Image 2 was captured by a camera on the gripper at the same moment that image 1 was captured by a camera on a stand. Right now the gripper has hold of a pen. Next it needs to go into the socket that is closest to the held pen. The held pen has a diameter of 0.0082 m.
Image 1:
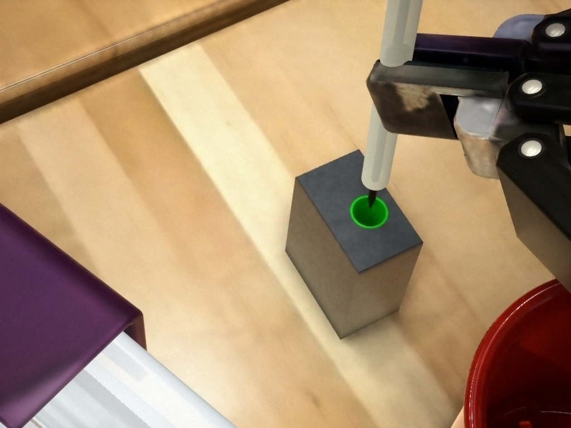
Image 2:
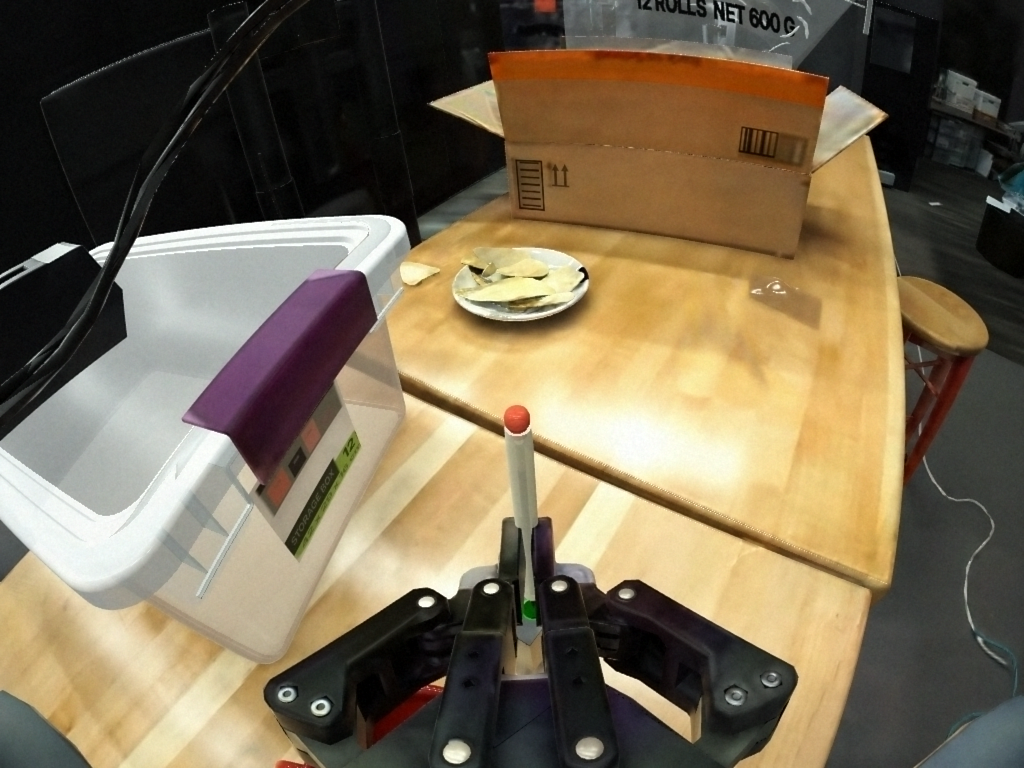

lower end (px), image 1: (370, 207)
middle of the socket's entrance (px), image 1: (369, 211)
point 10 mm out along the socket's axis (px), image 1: (373, 195)
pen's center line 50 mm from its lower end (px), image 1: (386, 109)
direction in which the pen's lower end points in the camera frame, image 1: [-0.02, 0.52, 0.85]
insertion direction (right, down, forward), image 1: [-0.07, 0.50, 0.87]
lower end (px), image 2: (533, 607)
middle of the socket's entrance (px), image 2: (533, 608)
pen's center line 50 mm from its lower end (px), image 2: (529, 554)
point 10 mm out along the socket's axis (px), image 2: (532, 601)
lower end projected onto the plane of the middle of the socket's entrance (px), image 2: (534, 608)
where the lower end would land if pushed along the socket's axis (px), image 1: (369, 210)
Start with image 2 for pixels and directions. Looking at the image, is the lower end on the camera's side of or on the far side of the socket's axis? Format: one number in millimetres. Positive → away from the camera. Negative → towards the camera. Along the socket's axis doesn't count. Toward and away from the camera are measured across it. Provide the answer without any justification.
0.0
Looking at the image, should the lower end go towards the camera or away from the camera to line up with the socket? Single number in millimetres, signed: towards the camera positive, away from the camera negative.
0.0
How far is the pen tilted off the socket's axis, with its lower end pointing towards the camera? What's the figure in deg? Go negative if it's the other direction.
3
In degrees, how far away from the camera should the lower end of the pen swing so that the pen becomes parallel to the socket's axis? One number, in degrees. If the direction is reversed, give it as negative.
3
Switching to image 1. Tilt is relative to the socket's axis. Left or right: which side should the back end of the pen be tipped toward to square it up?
Right
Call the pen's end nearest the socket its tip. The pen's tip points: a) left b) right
b
